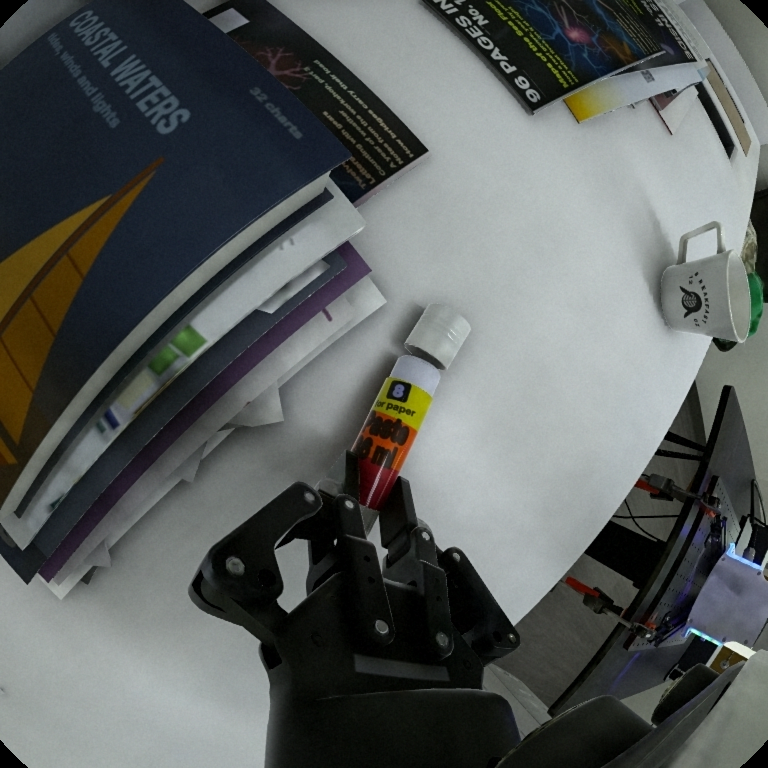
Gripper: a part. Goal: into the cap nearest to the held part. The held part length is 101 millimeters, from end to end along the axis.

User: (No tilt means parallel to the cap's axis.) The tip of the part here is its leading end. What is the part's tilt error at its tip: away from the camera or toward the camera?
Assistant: The tip is off by 7.7° away from the camera.
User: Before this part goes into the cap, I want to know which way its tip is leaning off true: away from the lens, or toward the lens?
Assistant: Away from the lens
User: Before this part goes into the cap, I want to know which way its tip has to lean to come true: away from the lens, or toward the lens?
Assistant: Toward the lens
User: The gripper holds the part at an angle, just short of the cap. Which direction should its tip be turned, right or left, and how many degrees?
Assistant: Right, 6.4 degrees
